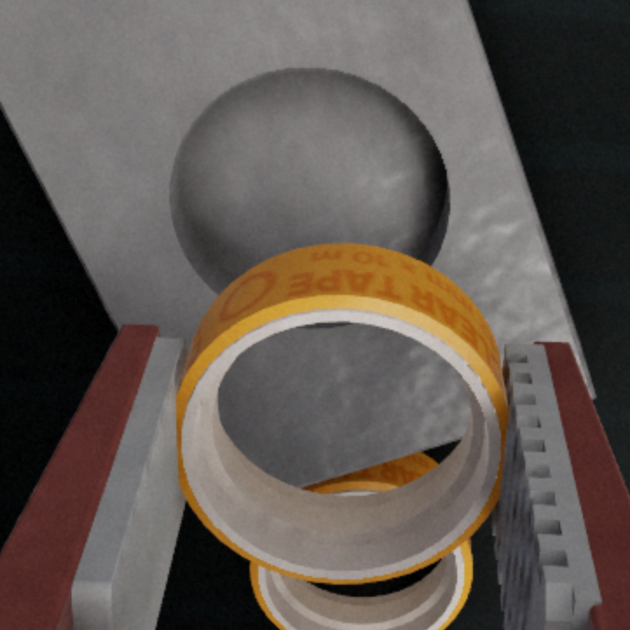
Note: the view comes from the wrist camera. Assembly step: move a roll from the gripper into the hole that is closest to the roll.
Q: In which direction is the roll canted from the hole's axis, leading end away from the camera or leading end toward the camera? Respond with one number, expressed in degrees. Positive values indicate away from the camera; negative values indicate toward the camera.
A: +0.1

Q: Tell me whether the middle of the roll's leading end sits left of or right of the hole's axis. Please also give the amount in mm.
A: Right, 5.9 mm

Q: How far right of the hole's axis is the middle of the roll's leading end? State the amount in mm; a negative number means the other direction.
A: +5.9

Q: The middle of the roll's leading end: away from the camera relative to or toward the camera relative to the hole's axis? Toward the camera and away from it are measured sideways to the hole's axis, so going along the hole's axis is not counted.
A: Away

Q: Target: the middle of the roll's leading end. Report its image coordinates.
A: (345, 384)

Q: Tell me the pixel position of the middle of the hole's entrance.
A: (310, 205)

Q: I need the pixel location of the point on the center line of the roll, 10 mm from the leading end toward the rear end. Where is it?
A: (342, 433)

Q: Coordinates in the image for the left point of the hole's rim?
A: (169, 192)

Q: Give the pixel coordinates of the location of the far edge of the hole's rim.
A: (300, 328)

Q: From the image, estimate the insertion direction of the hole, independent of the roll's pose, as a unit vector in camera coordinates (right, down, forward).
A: [0.00, -0.47, 0.88]

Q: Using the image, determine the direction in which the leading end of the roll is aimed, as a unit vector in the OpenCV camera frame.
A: [0.00, -0.47, 0.88]

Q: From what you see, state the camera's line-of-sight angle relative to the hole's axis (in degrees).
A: 22.4°

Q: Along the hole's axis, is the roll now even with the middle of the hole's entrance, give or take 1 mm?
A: No

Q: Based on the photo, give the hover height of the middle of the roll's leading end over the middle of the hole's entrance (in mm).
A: 30.7 mm

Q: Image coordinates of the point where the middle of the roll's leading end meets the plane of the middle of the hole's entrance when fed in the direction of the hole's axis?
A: (350, 265)
